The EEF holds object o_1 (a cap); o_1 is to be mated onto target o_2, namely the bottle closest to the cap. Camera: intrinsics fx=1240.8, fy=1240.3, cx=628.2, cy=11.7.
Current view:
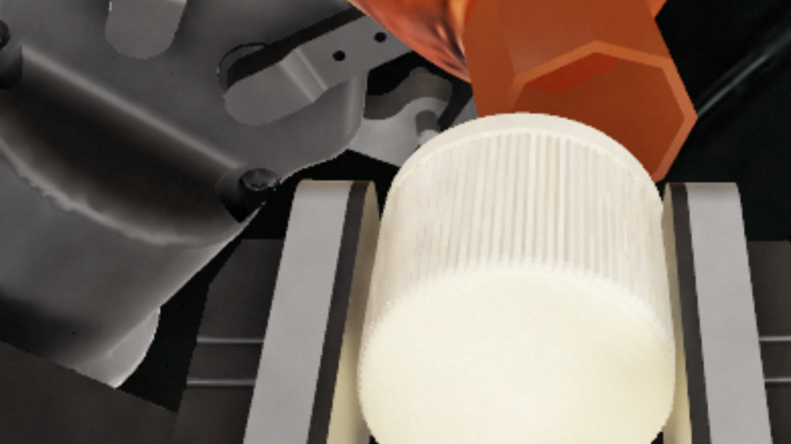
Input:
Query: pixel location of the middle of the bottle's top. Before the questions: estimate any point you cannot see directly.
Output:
(593, 130)
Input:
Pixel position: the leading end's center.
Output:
(527, 227)
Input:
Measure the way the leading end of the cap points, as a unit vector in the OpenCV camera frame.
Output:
[-0.04, -0.46, 0.89]
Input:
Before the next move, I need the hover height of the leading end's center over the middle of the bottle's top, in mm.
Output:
7 mm
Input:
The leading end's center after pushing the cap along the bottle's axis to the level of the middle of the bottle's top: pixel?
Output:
(516, 184)
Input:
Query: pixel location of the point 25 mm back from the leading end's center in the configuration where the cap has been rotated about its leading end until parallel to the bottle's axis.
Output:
(572, 409)
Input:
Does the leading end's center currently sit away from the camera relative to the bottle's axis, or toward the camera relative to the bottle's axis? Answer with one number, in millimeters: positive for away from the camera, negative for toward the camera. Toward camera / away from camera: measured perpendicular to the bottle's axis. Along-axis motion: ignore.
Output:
4
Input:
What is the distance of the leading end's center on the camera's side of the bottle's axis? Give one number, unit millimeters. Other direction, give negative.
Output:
-4
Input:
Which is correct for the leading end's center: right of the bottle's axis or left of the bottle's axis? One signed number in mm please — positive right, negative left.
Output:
-10
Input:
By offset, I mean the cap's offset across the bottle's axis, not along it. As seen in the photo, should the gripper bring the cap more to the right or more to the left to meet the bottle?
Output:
It should bring it more to the right.
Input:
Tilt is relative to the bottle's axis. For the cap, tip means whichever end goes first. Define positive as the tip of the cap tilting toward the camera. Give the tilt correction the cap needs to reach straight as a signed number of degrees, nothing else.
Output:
9
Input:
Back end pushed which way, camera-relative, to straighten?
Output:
Away from the camera.
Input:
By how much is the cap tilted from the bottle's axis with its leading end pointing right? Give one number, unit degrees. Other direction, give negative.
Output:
10
